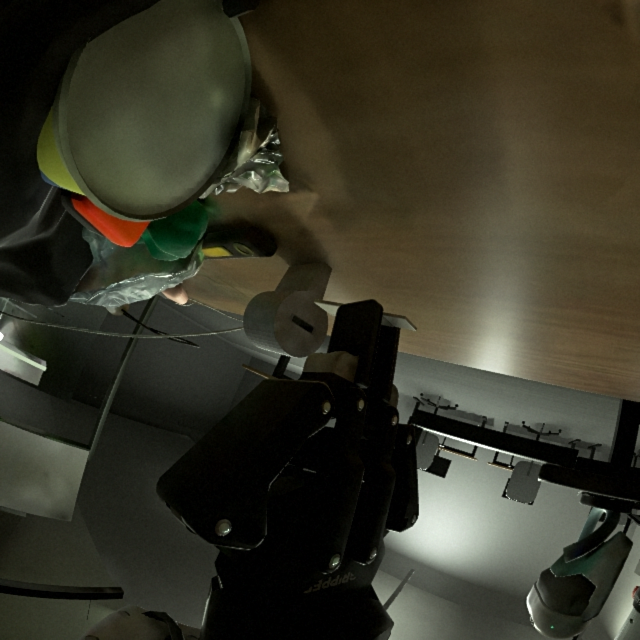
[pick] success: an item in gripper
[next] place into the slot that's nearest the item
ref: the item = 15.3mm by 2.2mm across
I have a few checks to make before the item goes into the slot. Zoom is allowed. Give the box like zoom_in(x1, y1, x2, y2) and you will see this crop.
zoom_in(260, 220, 440, 400)
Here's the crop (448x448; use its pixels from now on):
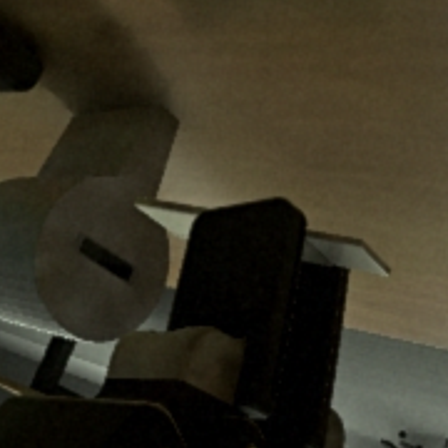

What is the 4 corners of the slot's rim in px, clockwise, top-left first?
(85, 236), (134, 267), (128, 282), (78, 251)

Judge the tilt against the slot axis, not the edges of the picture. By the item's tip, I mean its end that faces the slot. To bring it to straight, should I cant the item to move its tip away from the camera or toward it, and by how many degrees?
Tip away from the camera, 2°

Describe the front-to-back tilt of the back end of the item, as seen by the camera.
Leaning away from the camera

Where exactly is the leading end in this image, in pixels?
(156, 216)

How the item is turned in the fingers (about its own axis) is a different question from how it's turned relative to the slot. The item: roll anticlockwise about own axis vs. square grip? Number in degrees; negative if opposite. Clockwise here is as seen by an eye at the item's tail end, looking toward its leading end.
1

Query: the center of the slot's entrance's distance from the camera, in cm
19.0 cm

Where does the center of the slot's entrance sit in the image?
(107, 259)

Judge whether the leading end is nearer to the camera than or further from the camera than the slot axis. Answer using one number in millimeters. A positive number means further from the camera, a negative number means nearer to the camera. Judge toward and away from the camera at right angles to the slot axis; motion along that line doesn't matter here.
-6.5

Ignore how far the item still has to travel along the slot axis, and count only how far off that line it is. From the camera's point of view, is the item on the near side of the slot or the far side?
The near side.

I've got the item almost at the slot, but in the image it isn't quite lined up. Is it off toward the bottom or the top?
top

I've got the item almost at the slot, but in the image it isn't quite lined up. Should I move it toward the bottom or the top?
bottom

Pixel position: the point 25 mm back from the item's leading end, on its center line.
(242, 233)

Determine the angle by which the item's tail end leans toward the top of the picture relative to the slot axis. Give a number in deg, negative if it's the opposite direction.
-5

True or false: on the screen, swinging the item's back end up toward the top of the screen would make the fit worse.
False

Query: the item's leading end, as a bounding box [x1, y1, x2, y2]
[131, 195, 180, 237]

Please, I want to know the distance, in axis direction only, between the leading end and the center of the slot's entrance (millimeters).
25.2

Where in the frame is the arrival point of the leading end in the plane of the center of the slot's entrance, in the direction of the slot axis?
(89, 213)

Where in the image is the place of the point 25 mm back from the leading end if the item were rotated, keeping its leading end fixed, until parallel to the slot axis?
(241, 220)
